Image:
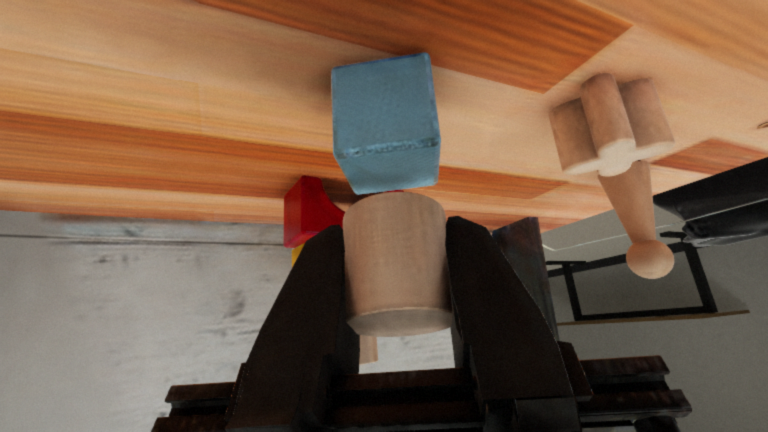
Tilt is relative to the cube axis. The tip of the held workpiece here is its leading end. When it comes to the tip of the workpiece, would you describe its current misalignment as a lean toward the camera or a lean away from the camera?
Away
